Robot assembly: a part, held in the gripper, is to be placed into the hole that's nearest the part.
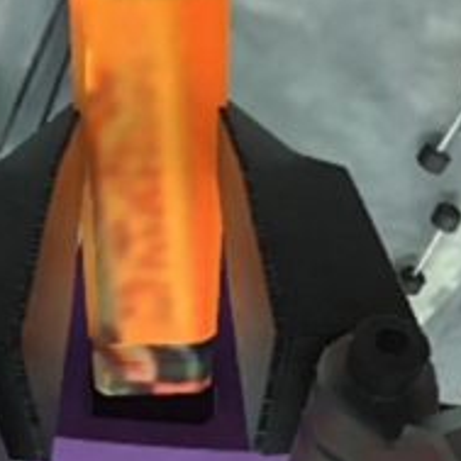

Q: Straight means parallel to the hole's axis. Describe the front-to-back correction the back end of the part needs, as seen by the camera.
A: Leaning toward the camera
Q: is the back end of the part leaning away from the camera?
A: yes
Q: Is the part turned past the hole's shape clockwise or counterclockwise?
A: counterclockwise
